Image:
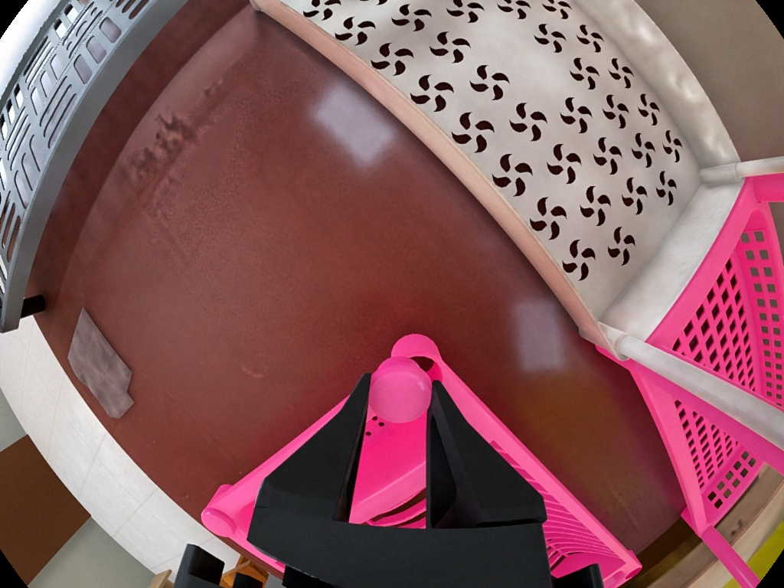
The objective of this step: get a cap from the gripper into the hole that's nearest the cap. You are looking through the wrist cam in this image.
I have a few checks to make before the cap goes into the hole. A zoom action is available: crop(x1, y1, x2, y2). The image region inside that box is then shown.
crop(320, 310, 460, 450)
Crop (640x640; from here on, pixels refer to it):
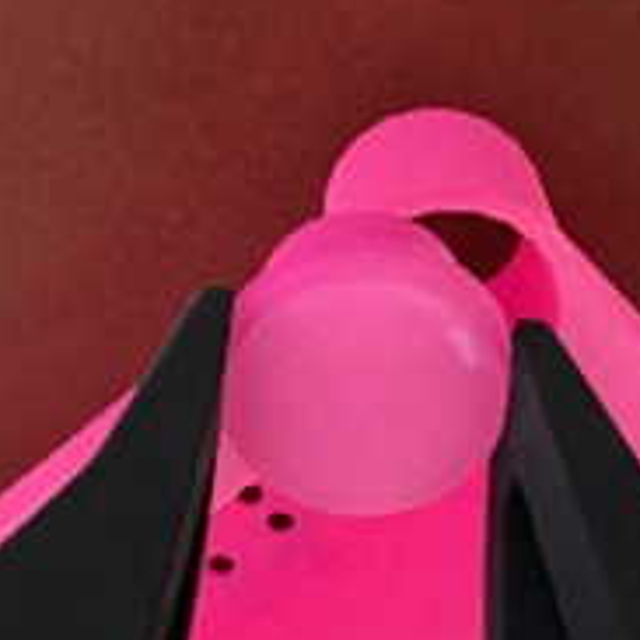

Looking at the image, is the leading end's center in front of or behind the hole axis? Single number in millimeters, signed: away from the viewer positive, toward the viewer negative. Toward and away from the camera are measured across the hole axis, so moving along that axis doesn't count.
-2.9

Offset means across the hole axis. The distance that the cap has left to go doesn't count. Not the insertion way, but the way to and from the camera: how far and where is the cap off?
2.9 mm too close to the camera

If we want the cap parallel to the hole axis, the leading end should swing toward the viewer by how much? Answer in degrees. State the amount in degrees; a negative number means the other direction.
-5

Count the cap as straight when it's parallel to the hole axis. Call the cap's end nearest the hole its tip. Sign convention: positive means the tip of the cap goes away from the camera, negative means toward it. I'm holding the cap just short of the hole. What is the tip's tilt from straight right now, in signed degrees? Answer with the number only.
-5
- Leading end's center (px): [361, 302]
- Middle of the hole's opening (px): [451, 312]
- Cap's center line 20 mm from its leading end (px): [364, 404]
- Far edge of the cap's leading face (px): [370, 388]
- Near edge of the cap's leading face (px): [351, 210]
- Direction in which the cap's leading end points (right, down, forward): [0.00, -0.25, 0.97]
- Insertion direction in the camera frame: [0.01, -0.17, 0.99]
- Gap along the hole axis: 1.7 mm
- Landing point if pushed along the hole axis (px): [361, 296]
